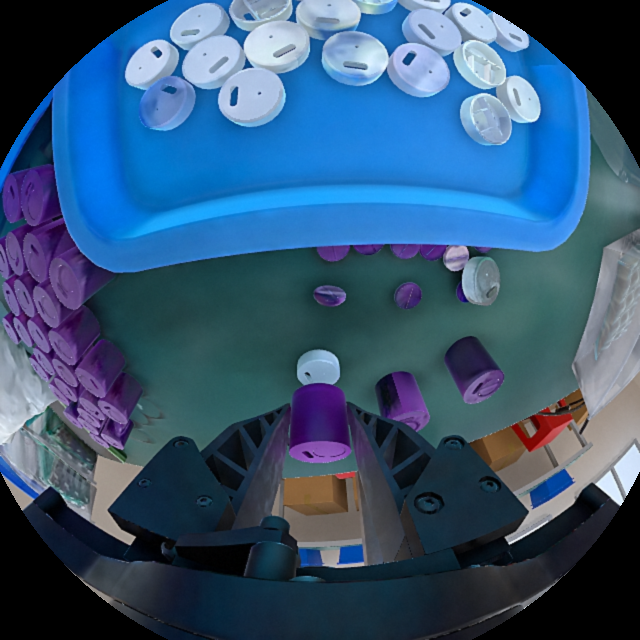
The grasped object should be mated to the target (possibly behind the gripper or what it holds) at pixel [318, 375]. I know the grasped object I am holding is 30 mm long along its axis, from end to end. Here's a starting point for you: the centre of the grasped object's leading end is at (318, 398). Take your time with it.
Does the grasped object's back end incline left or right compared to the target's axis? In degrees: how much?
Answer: 0.0 deg
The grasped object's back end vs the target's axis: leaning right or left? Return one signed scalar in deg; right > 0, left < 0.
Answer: 0.0
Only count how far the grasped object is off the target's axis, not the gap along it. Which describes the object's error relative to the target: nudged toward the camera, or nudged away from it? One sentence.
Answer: It's nudged away from the camera.
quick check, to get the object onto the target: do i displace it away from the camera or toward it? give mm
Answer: toward the camera, 5.1 mm
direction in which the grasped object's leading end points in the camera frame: [-0.03, -0.61, 0.79]
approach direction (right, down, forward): [-0.03, -0.55, 0.83]
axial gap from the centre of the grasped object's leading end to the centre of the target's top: 11.8 mm
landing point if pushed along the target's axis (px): (318, 381)
